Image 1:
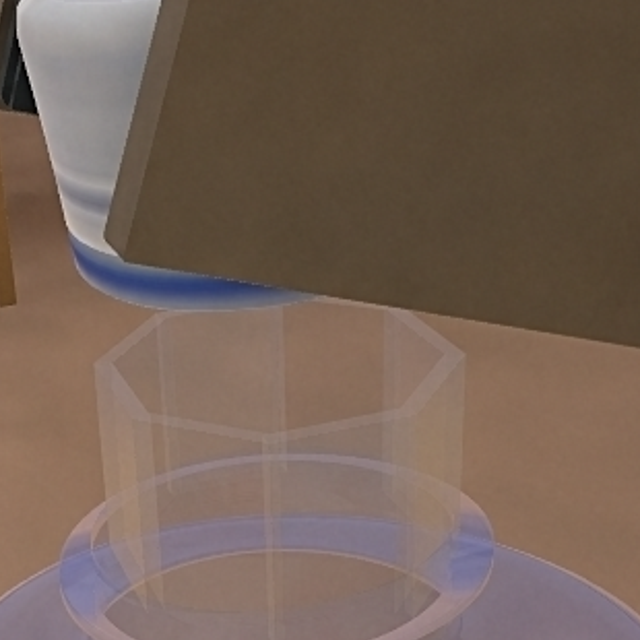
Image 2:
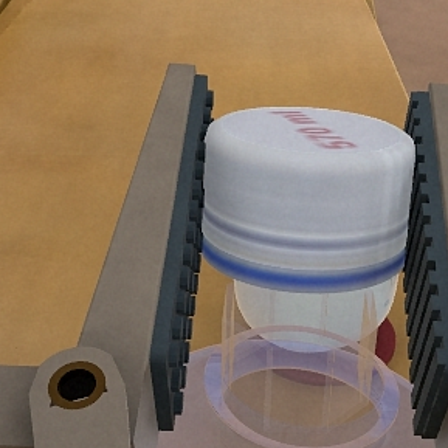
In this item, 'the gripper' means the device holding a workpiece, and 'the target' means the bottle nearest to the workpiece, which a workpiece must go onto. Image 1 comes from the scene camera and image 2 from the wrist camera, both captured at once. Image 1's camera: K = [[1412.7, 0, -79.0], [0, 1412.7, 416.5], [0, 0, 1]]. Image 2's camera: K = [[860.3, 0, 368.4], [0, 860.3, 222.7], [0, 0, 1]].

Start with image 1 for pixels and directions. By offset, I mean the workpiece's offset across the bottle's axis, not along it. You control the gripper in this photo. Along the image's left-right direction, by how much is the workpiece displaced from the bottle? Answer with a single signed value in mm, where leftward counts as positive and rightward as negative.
-1.9 mm
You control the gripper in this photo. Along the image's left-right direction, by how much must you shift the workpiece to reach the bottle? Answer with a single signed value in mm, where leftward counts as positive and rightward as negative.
+1.9 mm
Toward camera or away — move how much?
0.8 mm toward the camera.
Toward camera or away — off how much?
0.8 mm away from the camera.
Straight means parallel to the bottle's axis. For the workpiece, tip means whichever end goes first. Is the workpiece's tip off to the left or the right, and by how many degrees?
The right, 9°
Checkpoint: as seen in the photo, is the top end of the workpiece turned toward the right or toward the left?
left
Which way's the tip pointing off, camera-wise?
Away from the camera.
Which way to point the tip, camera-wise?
Toward the camera.
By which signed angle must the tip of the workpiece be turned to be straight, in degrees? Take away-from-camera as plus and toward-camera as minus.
-3°
